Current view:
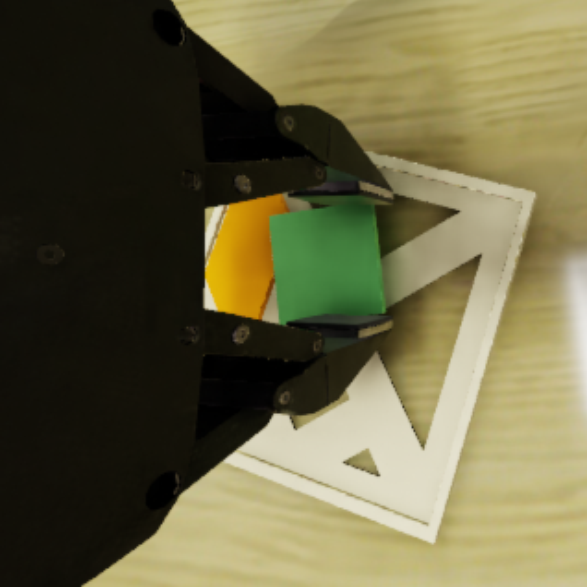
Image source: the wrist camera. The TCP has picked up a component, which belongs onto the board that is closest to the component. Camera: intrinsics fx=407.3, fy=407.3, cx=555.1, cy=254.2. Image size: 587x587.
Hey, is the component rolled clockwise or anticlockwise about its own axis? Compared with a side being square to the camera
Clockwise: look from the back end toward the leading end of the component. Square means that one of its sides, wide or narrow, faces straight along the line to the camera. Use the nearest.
Anticlockwise
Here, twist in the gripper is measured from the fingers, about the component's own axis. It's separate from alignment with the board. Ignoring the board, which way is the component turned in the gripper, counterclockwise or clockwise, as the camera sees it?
It's turned counterclockwise in the gripper.
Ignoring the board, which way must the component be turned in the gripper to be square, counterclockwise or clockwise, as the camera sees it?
It must be turned clockwise in the gripper.
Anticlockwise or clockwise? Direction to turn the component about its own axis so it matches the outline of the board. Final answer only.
Clockwise
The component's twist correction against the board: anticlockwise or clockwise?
The twist correction is clockwise.
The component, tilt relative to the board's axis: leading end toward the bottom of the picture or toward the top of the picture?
Up
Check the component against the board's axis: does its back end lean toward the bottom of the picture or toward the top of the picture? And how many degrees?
Down, 6°
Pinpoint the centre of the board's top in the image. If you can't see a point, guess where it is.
[333, 312]
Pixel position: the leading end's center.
[328, 263]
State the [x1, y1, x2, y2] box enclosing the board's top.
[151, 135, 524, 524]
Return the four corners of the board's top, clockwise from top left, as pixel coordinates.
[252, 135], [524, 202], [430, 524], [151, 417]
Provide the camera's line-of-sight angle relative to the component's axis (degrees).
36°
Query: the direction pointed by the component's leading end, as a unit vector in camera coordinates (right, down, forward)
[0.12, 0.02, 0.99]
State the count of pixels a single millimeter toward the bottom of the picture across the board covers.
2.6
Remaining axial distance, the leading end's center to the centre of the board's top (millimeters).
5.5 mm
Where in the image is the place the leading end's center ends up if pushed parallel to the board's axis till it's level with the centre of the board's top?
[337, 265]
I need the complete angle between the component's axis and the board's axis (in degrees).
6°
